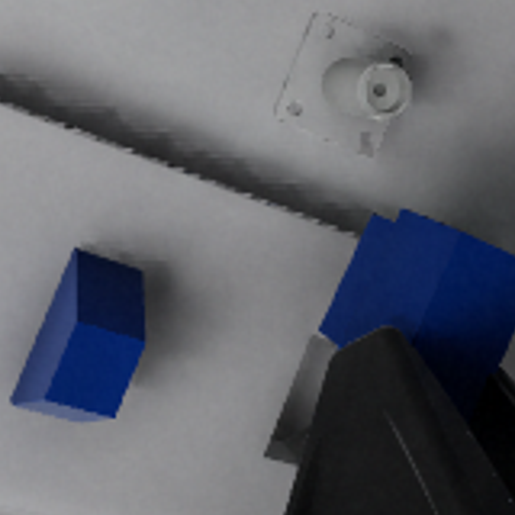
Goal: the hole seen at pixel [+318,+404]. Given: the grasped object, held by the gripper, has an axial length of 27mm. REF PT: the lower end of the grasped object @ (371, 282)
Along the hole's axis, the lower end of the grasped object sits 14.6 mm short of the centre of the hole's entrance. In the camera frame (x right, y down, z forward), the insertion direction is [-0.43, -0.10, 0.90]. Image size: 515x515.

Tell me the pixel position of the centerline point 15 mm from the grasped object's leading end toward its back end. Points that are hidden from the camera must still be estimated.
(419, 310)
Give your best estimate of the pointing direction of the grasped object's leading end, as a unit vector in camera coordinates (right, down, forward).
[-0.43, -0.11, 0.90]
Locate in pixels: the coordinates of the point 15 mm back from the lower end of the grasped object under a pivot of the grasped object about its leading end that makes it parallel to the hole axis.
(419, 309)
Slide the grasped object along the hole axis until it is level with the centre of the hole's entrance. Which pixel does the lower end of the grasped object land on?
(333, 260)
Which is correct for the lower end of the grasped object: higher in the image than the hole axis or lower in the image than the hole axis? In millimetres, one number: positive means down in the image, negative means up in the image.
-21.3
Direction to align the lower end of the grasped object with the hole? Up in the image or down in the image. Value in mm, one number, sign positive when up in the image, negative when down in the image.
-21.3
